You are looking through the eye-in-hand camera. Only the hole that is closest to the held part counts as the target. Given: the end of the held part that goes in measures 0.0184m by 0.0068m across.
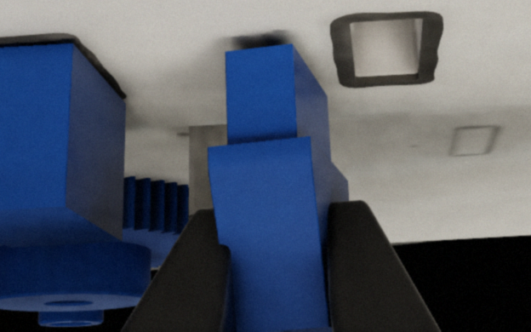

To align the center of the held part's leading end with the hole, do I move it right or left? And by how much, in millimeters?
Right, 12 mm
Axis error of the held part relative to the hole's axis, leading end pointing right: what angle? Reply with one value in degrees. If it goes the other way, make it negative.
-1
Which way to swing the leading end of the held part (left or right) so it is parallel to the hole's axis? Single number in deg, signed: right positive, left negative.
1
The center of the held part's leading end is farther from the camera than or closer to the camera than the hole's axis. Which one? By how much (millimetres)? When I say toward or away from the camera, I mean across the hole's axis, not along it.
0 mm
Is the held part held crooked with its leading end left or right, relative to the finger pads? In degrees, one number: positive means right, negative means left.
0
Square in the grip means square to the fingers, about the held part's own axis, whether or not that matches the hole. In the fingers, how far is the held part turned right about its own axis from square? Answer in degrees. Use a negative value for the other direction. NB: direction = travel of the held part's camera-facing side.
-9
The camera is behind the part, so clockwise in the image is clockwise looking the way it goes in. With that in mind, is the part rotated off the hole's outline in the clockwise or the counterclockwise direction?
It's rotated off in the counterclockwise direction.
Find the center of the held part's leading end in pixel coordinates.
(280, 75)
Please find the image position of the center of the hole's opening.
(387, 53)
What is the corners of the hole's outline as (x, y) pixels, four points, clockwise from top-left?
(348, 22), (425, 17), (419, 79), (354, 83)
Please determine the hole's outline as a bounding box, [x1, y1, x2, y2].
[348, 17, 425, 83]
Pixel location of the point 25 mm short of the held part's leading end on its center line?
(291, 318)
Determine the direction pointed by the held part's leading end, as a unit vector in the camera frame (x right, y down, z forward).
[-0.07, -0.94, 0.32]
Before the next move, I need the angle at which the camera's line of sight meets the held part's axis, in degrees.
72°
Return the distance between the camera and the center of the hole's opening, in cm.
10.6 cm
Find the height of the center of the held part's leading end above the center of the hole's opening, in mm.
2 mm
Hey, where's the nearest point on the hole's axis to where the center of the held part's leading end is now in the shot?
(388, 71)
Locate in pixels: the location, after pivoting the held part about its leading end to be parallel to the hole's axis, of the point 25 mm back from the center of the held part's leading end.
(286, 318)
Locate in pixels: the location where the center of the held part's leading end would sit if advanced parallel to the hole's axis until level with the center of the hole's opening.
(279, 57)
